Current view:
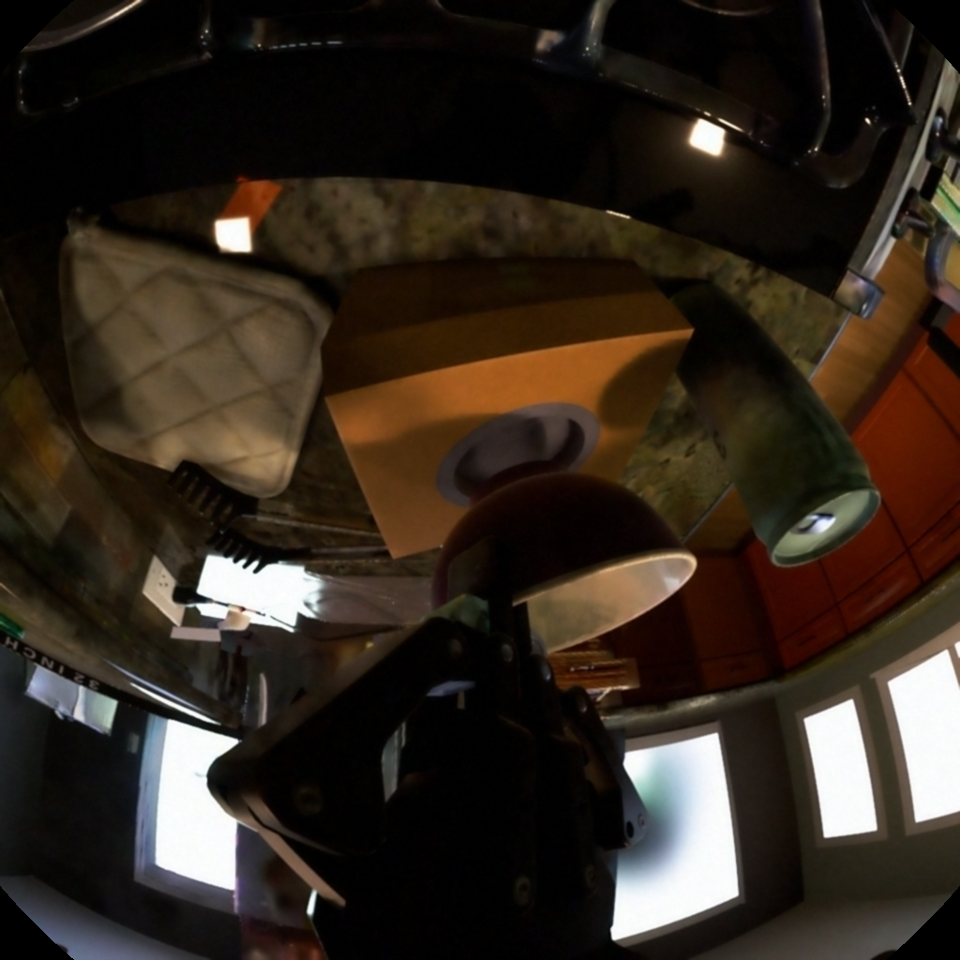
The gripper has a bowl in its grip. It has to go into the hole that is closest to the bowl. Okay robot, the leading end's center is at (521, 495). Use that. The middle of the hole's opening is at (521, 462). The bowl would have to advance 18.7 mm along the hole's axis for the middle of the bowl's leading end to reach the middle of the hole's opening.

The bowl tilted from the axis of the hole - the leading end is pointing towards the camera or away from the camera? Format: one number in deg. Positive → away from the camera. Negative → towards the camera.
4.5
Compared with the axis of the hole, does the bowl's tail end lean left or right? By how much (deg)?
Left, 1.2°
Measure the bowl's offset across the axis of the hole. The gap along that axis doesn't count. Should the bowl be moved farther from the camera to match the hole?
Yes
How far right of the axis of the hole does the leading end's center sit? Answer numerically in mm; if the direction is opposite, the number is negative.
-6
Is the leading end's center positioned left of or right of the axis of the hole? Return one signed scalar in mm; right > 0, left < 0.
-6
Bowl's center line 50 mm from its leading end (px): (557, 591)
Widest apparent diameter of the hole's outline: 140 px
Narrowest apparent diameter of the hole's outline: 70 px
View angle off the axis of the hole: 60.6°
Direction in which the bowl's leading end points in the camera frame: [-0.26, -0.79, 0.55]
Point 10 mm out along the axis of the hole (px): (528, 478)
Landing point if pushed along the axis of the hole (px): (508, 463)
